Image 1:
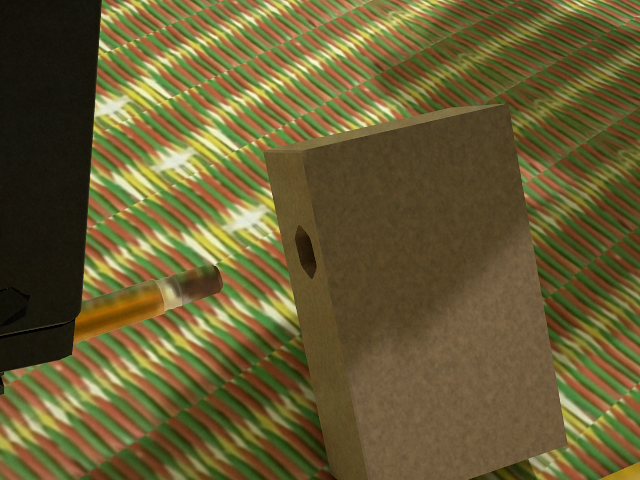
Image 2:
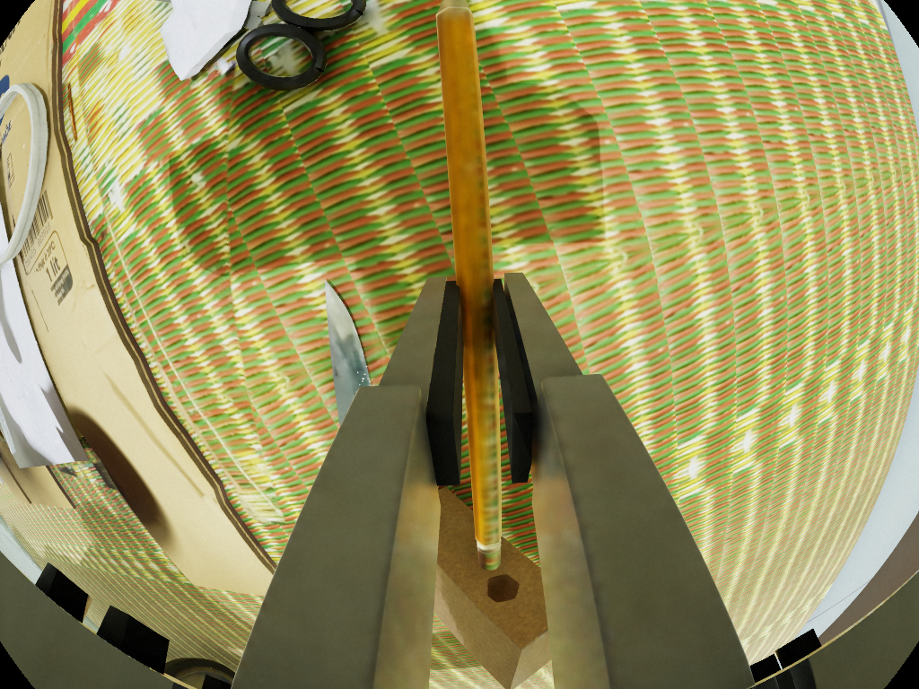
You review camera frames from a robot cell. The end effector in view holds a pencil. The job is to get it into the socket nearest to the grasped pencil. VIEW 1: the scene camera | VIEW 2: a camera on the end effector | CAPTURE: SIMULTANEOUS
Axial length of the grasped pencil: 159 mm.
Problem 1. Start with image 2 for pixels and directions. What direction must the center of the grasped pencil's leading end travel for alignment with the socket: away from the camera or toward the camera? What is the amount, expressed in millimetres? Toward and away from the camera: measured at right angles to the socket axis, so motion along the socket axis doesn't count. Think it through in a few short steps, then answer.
Image 2: leading end at (489, 564), socket at (501, 588)
Image 1: leading end at (218, 276), socket at (305, 252)
Let g be the gap along the axis, d the offset away from image 2's camera, and s the offset to the right in image 2
s ≈ -4.8 mm
In image 2 it looks 7.6 mm out along the axis: 0.54 g + 0.84 d + 0.02 s = 7.6
In image 1 it looks 20.1 mm out along the axis: 0.96 g + 0.24 d + 0.17 s = 20.1
Solving: g = 23.2 mm, d = -5.8 mm
Answer: Away, 5.8 mm
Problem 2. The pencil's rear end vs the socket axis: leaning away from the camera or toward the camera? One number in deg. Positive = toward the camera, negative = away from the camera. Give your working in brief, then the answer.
Leading end at (489, 564)
50 mm back along its center line: (484, 437)
If it were straight, that would be at (496, 439)
The difference has a component of 1.7 px away from the camera
At about 2.34 px/mm, that's 1.7 / 2.34 = 0.7 mm
Its rear end leans asin(0.7 / 50) = 1° that way, so its leading end points toward the camera
Answer: -1
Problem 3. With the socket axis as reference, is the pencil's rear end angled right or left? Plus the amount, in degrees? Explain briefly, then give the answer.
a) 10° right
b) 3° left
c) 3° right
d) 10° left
Leading end at (489, 564)
50 mm back along its center line: (484, 437)
If it were straight, that would be at (496, 439)
The difference has a component of 12.1 px left
At about 4.15 px/mm, that's 12.1 / 4.15 = 2.9 mm
Its rear end leans asin(2.9 / 50) = 3° that way, so its leading end points right
Answer: b
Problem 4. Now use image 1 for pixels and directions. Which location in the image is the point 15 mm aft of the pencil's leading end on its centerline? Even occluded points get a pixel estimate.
(154, 297)
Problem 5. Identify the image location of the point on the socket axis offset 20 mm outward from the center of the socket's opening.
(225, 273)
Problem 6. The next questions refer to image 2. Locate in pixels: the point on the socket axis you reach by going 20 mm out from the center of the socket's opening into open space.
(505, 557)
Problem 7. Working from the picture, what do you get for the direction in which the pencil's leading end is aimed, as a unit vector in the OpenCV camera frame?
[0.07, 0.94, 0.32]
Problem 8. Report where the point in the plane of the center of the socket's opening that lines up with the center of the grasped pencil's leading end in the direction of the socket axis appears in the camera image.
(487, 599)
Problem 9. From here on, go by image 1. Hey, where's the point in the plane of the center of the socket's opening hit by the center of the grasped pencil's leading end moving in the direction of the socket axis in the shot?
(315, 251)
